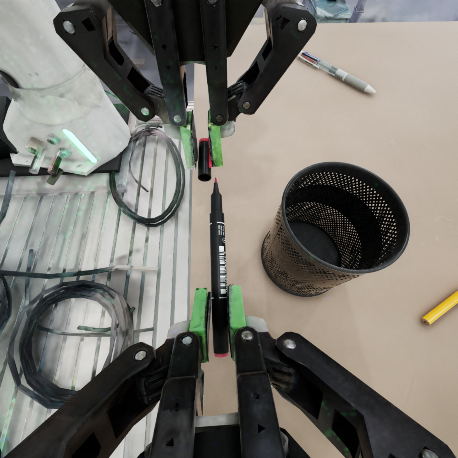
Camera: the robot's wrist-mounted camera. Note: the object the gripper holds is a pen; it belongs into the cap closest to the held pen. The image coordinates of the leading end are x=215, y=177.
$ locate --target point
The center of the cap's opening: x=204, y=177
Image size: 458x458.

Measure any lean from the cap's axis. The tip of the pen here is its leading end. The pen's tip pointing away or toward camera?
toward

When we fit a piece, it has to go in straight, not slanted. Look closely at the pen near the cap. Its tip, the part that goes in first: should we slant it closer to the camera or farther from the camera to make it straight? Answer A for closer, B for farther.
B

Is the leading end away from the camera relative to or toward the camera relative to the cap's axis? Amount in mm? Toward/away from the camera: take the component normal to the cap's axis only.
toward, 4.2 mm

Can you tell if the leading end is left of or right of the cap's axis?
right

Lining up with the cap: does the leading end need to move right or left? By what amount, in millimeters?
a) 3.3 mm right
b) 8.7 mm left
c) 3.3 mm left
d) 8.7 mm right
b

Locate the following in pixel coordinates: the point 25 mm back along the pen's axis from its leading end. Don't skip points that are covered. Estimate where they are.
x=216, y=206

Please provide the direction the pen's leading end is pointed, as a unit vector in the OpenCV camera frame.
[-0.05, -0.95, 0.31]

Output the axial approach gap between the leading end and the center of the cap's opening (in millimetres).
2.9 mm

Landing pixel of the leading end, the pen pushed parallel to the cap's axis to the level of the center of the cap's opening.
x=215, y=174
